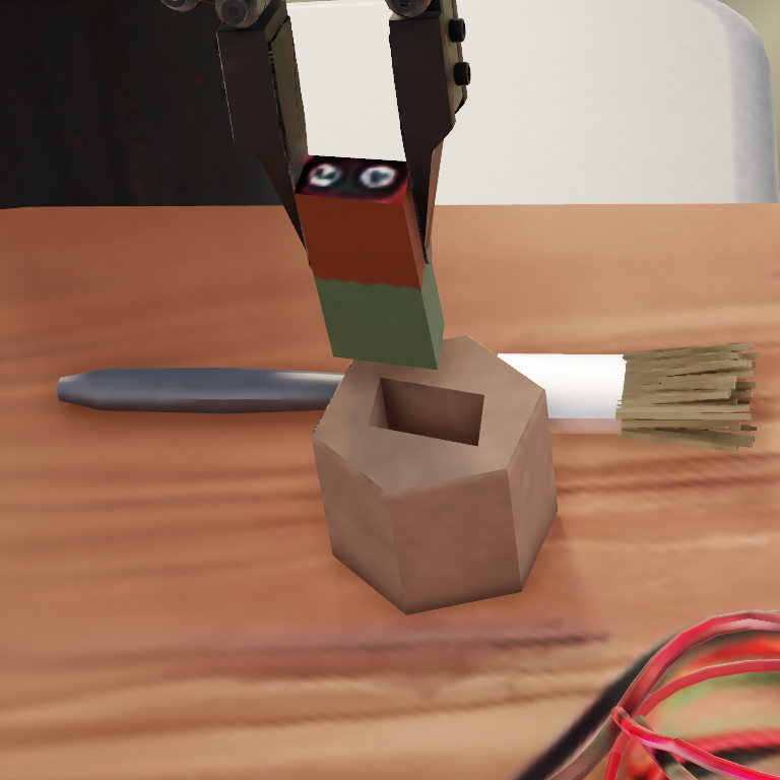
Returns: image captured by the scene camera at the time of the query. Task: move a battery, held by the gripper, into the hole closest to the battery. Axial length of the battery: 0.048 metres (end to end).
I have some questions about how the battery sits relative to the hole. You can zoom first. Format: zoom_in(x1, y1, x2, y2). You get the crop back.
zoom_in(160, 140, 590, 570)
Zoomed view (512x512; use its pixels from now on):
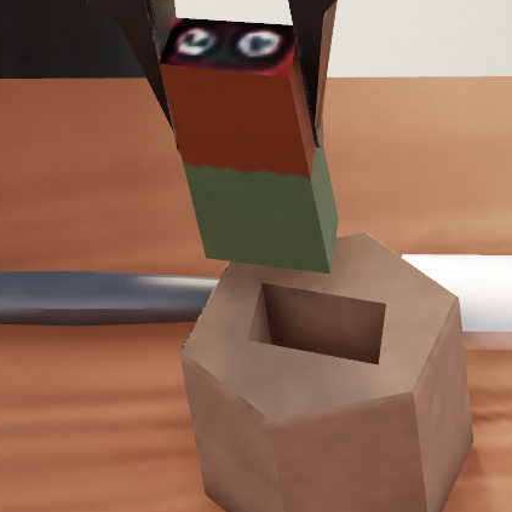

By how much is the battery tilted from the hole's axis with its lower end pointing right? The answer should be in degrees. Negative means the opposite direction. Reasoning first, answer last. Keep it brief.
Lower end at [274, 240]
30 mm back along its center line: [247, 119]
If it were straight, that would be at [256, 122]
The difference has a component of 8.5 px left
At about 5.26 px/mm, that's 8.5 / 5.26 = 1.6 mm
Its rear end leans asin(1.6 / 30) = 3° that way, so its lower end points right
So: 3

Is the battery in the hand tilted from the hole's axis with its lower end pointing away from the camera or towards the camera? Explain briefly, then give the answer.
If it were straight, the battery would be seen about 49° from end-on
It's seen about 51° from end-on
Its rear end leans 51 - 49 = 2° away from the camera, so its lower end points towards the camera
So: towards

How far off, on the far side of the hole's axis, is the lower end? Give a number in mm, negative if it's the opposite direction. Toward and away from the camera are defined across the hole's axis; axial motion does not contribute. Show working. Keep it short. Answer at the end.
Lower end at [274, 240], hole at [319, 323]
Gap along the axis ≈ 9.8 mm
Pushed straight in, it lands at [279, 277]
Its miss has a component of 51.3 px away from the camera
Scale that way ≈ 3.42 px/mm
Offset = 51.3 / 3.42 = 15.0 mm
So: 15.0
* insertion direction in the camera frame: [0.11, 0.73, 0.67]
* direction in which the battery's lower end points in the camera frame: [0.17, 0.75, 0.64]
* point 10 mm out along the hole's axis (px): [313, 285]
